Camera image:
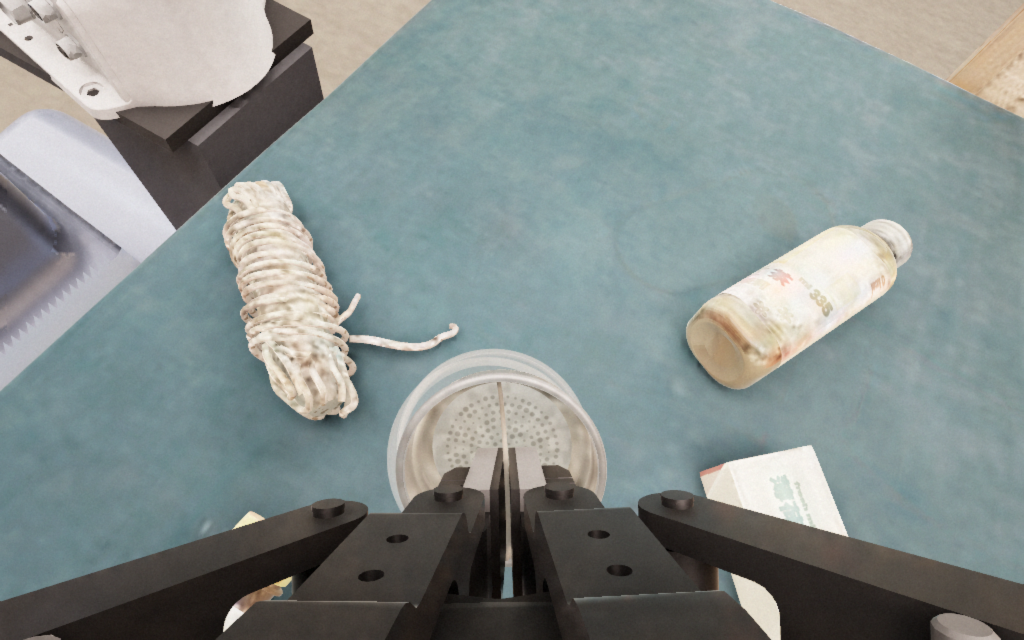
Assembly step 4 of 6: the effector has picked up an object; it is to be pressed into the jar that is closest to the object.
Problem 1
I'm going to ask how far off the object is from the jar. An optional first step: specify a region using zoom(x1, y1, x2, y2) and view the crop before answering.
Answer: zoom(310, 250, 700, 640)
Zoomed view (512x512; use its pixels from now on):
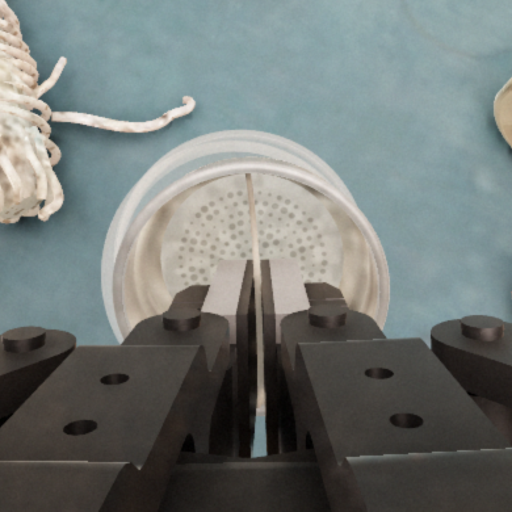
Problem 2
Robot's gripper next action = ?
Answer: Swing the object's rear end 6° right and 38° up in the image, pivoting on its bottom. Shift the object 6.4 mm up in the image. Then push it straight in.
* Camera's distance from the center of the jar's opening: 16.9 cm
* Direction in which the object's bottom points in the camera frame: [0.00, -0.22, 0.98]
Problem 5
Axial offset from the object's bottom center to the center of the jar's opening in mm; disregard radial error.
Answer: Can't tell exactly from nearly end-on: roughly 9 to 27 mm. A look from the side would help.
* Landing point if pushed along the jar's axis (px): [245, 274]
